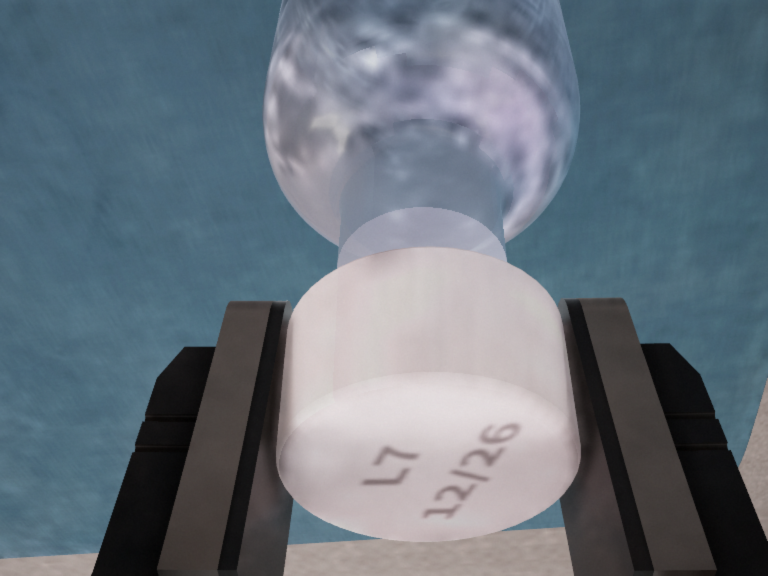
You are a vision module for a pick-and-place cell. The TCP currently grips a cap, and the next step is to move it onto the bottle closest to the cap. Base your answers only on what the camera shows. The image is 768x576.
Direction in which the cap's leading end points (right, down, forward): [0.00, -0.73, 0.68]
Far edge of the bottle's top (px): x=423, y=328
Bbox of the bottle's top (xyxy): [338, 208, 506, 326]
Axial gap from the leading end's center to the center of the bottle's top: 0.027 m
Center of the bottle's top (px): x=422, y=272
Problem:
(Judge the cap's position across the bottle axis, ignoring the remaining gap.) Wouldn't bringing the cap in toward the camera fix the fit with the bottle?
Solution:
No
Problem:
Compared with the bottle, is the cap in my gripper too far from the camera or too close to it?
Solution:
It's too close to the camera.
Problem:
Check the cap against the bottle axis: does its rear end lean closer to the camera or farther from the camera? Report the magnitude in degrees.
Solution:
1° farther
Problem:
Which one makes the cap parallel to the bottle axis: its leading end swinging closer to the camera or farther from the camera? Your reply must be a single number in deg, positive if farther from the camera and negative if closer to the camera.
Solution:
+1
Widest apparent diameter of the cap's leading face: 276 px
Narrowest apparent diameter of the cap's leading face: 175 px
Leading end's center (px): x=424, y=343
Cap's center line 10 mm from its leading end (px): x=426, y=414
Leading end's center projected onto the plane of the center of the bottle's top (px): x=420, y=193
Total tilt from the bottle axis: 1°
